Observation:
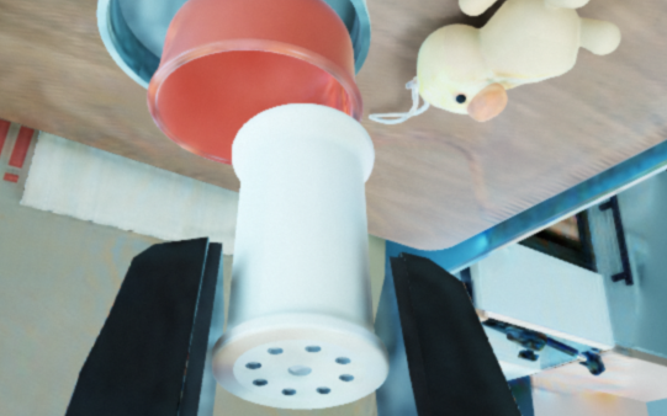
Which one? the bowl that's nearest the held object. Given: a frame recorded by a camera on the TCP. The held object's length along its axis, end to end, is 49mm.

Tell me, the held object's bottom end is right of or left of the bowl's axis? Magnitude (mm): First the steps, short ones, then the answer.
Leading end at (303, 155), bowl at (255, 115)
Gap along the axis ≈ 12.1 mm
Pushed straight in, it lands at (304, 107)
Its miss has a component of 48.3 px right
Scale that way ≈ 4.61 px/mm
Offset = 48.3 / 4.61 = 10.5 mm
Answer: 10.5 mm right

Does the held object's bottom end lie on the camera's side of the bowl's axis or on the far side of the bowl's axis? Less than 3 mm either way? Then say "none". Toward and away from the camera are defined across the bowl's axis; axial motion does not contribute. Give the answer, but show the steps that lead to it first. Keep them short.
Leading end at (303, 155), bowl at (255, 115)
Gap along the axis ≈ 12.1 mm
Pushed straight in, it lands at (304, 107)
Its miss has a component of 10.1 px towards the camera
Scale that way ≈ 2.67 px/mm
Offset = 10.1 / 2.67 = 3.8 mm
Answer: Camera's side

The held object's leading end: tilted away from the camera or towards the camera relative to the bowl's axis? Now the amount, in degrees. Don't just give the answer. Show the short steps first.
If it were straight, the held object would be seen about 58° from end-on
It's seen about 46° from end-on
Its back end leans 58 - 46 = 12° towards the camera, so its leading end points away from the camera
Answer: 12° away

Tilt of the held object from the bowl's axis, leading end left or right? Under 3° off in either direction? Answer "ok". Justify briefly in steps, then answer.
Leading end at (303, 155)
30 mm back along its center line: (301, 275)
If it were straight, that would be at (299, 291)
The difference has a component of 0.2 px right
At about 5.44 px/mm, that's 0.2 / 5.44 = 0.0 mm
Its back end leans asin(0.0 / 30) = 0° that way
Answer: ok
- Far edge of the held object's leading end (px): (299, 200)
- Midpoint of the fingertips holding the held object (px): (302, 287)
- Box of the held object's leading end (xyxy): [232, 102, 374, 201]
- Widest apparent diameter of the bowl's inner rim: 196 px
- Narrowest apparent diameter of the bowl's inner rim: 112 px
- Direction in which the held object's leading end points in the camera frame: [0.01, -0.76, 0.65]
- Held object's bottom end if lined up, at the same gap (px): (252, 162)
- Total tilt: 12°
